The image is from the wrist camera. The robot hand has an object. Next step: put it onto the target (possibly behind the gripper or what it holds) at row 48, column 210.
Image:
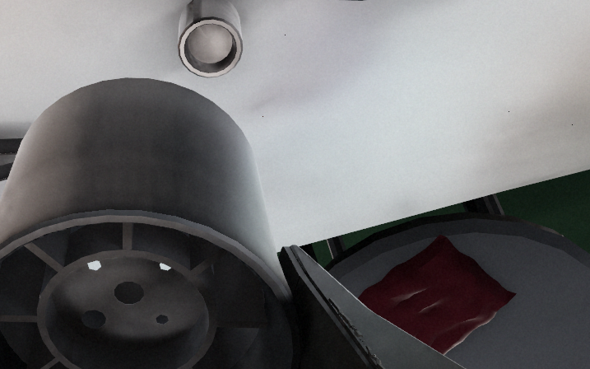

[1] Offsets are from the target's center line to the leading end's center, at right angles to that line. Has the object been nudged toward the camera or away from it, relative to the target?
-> Away from it

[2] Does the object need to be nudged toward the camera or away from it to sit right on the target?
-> Toward it

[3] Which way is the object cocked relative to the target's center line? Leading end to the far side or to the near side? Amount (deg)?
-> Near side, 1 deg

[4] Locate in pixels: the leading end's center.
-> (136, 188)

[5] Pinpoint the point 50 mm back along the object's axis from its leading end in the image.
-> (124, 358)

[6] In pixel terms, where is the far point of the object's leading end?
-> (133, 284)

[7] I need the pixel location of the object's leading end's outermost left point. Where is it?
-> (13, 184)

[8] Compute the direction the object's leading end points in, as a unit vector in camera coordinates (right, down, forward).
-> [0.01, -0.52, 0.85]

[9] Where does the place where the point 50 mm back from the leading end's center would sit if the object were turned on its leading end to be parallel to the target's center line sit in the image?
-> (114, 355)

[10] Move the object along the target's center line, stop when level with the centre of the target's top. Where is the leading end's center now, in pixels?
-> (150, 74)
